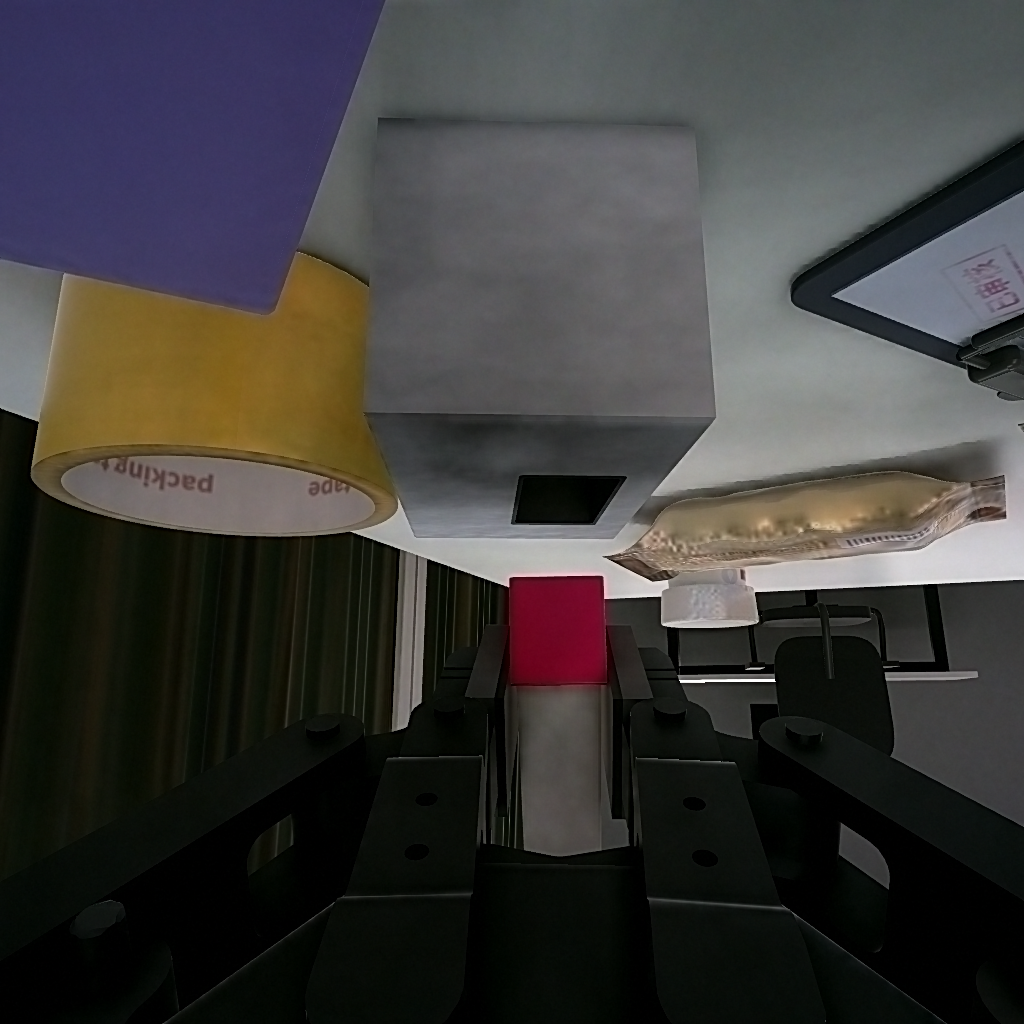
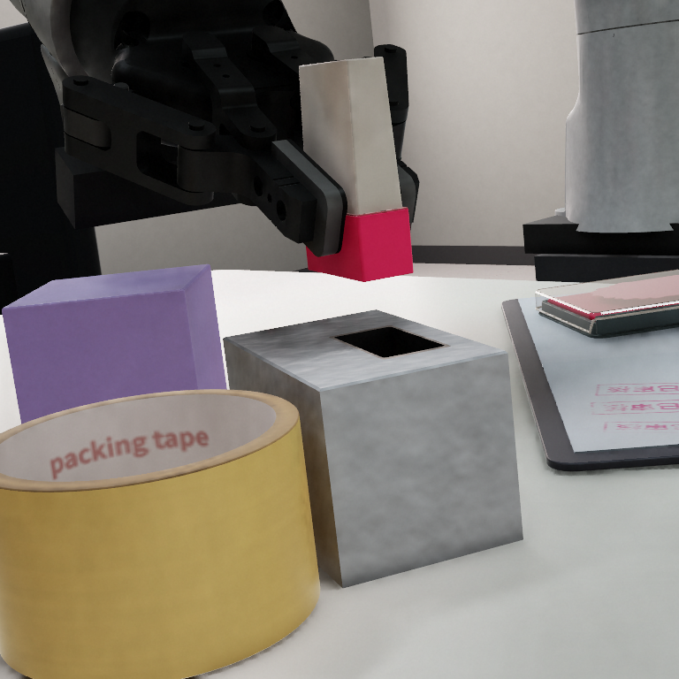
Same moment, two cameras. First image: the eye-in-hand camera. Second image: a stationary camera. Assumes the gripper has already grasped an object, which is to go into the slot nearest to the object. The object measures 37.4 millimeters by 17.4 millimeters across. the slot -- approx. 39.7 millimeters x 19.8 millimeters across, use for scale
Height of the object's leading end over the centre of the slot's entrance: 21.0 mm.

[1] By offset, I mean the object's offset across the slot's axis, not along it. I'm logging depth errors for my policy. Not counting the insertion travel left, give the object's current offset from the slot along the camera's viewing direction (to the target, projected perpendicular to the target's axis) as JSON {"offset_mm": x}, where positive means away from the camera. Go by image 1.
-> {"offset_mm": -10}

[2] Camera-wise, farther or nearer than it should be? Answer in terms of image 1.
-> Nearer

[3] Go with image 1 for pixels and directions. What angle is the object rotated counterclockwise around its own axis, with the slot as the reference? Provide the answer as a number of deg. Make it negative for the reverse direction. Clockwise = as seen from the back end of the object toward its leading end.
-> 6

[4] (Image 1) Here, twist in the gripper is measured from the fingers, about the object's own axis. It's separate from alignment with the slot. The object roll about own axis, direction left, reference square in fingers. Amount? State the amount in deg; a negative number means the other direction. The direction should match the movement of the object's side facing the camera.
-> 0

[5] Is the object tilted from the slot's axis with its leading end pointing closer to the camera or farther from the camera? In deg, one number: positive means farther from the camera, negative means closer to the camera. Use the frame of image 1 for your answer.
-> -1

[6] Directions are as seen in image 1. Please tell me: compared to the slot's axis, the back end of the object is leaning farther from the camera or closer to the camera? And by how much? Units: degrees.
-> farther, 1°

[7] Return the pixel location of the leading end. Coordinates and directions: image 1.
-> (556, 588)

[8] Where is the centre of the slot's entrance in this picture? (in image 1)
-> (562, 503)

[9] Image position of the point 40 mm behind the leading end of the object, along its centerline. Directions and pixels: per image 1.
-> (561, 791)

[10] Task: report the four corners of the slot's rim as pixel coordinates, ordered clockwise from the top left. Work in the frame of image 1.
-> (523, 477), (621, 478), (592, 523), (514, 522)

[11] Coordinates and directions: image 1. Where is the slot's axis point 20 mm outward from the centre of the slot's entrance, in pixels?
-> (563, 590)

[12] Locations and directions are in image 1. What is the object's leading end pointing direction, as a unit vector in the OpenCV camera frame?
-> [-0.01, -0.97, 0.22]

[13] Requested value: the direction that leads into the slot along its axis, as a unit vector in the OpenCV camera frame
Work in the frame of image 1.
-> [0.00, -0.97, 0.24]

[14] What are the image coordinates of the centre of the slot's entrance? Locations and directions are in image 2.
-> (387, 341)

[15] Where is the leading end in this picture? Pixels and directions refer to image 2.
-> (359, 271)

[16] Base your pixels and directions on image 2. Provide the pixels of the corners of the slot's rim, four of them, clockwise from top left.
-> (333, 337), (390, 326), (445, 345), (383, 358)

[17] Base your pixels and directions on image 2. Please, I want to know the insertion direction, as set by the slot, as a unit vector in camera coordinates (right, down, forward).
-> [0.11, 0.97, 0.20]

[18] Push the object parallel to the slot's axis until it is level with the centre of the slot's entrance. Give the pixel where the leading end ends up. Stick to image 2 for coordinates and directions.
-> (366, 337)

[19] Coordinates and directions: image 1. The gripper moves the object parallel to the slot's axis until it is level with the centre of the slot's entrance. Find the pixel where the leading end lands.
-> (554, 491)

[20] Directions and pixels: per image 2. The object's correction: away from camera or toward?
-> Toward the camera.
